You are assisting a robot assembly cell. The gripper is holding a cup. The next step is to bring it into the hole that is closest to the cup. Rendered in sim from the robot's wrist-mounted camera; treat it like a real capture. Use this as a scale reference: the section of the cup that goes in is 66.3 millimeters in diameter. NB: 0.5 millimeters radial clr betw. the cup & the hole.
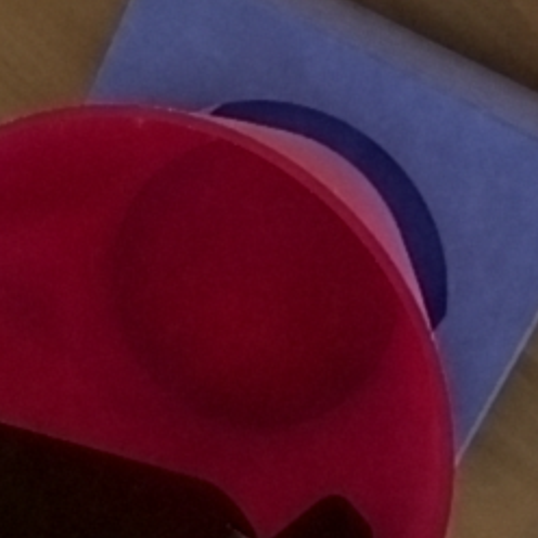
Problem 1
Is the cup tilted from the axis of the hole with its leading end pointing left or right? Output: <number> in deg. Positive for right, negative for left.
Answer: -4

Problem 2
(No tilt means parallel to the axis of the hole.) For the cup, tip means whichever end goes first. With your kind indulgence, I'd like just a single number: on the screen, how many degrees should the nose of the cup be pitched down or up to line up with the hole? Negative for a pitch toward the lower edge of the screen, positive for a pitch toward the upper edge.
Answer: +3°

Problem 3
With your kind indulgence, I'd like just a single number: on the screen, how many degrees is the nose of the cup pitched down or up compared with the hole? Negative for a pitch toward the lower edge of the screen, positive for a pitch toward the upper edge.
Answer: -3°

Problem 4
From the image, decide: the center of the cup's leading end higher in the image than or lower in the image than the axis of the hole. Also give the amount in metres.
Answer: 0.001 m higher

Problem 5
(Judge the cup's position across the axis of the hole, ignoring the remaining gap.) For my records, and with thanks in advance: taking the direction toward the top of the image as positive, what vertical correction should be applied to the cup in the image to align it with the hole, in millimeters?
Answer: -1 mm
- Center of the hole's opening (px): (265, 277)
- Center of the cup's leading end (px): (255, 278)
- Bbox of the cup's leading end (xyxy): [110, 126, 409, 429]
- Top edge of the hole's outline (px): (266, 99)
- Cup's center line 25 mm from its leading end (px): (225, 311)
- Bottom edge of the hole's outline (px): (264, 449)
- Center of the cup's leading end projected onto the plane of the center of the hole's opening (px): (260, 273)
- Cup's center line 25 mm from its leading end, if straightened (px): (216, 319)
